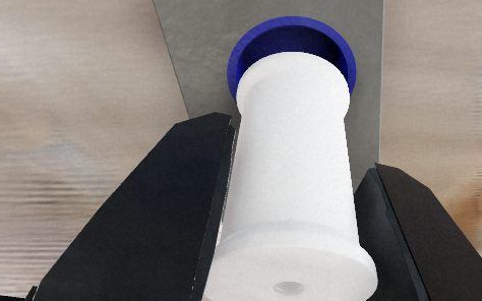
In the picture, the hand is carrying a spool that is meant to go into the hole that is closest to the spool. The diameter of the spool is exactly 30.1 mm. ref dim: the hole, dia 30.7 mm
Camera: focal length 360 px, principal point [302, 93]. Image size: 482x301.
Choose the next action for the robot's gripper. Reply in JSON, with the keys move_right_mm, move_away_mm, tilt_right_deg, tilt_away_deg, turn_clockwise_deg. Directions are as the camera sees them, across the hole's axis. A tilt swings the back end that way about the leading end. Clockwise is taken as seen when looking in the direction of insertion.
{"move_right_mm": 0.1, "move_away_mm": -4.0, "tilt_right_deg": 3, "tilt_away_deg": -9, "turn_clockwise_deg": 0}
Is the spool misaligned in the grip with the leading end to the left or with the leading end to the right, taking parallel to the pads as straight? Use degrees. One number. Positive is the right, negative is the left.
-0.9
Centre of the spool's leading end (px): [293, 97]
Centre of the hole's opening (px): [292, 78]
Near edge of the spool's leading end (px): [289, 51]
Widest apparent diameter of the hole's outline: 112 px
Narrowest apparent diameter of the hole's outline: 98 px
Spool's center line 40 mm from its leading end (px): [289, 237]
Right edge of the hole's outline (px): [348, 75]
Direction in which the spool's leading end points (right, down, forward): [0.00, -0.65, 0.76]
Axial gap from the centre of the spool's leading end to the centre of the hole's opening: 3.5 mm
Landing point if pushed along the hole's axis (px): [292, 90]
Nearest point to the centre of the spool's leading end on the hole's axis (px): [292, 84]
